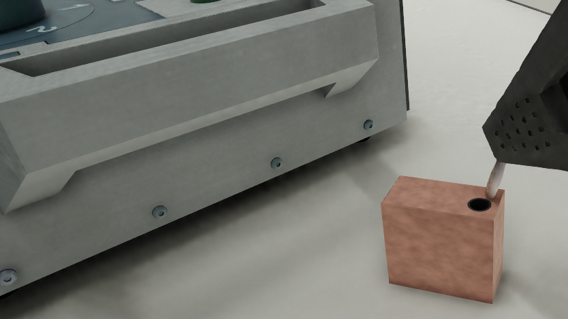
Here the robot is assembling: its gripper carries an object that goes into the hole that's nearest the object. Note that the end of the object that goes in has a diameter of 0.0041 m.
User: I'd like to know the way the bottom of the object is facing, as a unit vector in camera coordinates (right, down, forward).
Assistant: [-0.19, 0.84, 0.50]

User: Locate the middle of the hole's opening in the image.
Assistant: (479, 204)

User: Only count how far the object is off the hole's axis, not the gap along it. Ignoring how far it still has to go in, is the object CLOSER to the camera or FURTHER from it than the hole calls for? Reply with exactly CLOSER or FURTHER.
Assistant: FURTHER

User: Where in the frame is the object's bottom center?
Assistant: (489, 196)

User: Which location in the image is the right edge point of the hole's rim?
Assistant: (489, 204)

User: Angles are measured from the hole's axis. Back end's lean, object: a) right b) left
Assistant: a

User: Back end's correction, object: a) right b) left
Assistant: b

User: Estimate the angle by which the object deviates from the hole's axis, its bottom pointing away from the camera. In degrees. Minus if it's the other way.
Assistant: 0

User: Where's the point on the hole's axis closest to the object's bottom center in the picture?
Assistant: (479, 202)

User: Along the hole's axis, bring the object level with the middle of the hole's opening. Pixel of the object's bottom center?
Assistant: (489, 198)

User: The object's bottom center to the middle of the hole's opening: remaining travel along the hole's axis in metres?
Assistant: 0.0008 m

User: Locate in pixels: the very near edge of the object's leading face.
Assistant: (489, 199)
